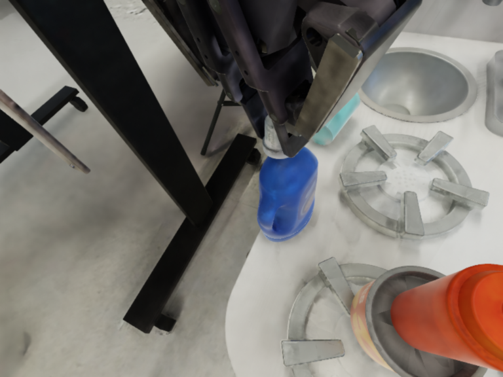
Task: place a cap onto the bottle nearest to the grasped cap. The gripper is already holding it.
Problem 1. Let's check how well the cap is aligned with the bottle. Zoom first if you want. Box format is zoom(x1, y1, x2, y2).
zoom(230, 110, 330, 210)
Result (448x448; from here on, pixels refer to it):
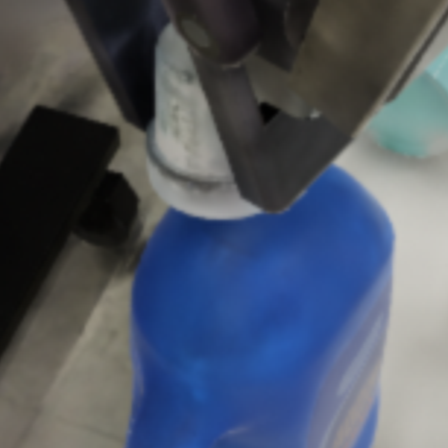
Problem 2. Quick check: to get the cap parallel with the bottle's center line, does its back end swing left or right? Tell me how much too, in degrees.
Right, 1.7°
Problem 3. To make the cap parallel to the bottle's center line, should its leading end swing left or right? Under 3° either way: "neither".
neither
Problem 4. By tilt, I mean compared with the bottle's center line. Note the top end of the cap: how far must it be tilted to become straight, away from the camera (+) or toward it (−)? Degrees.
-8.6°
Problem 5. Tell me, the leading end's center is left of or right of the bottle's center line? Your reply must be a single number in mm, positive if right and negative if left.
-5
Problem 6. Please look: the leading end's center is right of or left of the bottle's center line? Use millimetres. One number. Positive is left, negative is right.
5
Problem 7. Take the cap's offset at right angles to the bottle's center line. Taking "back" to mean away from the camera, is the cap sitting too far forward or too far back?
too far back
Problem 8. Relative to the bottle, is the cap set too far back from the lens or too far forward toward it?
Too far back from the lens, 4 mm.
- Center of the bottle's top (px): [254, 209]
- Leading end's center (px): [226, 166]
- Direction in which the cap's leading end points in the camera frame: [0.12, 0.63, 0.77]
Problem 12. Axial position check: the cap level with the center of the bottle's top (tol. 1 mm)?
No
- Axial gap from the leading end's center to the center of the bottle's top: 7 mm
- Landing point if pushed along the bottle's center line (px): [226, 193]
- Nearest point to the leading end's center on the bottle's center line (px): [254, 183]
